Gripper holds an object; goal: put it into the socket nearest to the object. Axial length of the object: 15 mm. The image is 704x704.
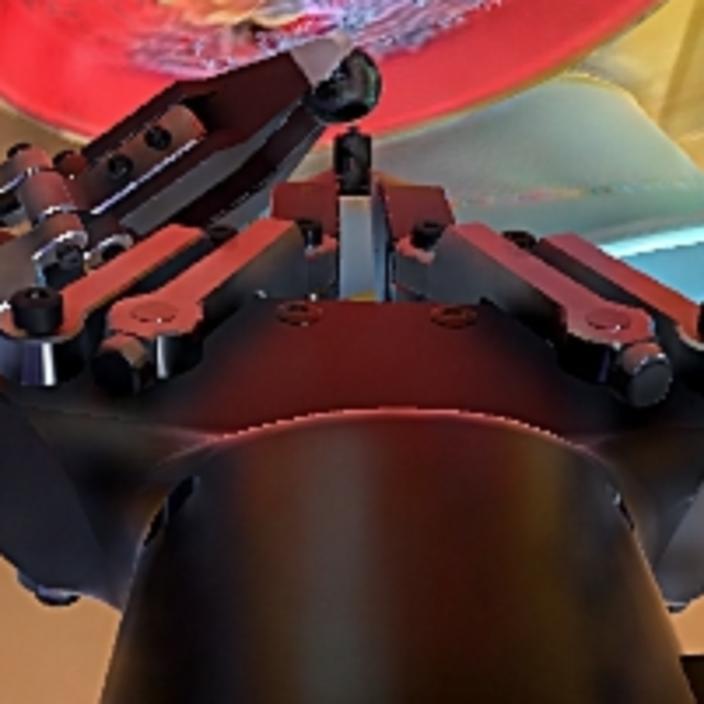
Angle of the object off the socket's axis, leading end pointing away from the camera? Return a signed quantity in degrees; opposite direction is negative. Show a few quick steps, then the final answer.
If it were straight, the object would be seen about 67° from end-on
It's seen about 82° from end-on
Its back end leans 82 - 67 = 15° farther from the camera, so its leading end points closer to the camera
Answer: -15
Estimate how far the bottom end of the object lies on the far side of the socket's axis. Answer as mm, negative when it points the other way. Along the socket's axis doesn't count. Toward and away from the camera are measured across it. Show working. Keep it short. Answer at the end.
Leading end at (353, 126), socket at (349, 112)
Gap along the axis ≈ 4.2 mm
Pushed straight in, it lands at (348, 108)
Its miss has a component of 4.1 px closer to the camera
Scale that way ≈ 1.86 px/mm
Offset = 4.1 / 1.86 = 2.2 mm
Answer: -2.2
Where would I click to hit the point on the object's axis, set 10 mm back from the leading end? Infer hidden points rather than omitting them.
(352, 172)
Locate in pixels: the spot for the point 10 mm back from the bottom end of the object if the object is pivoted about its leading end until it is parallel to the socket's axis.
(365, 168)
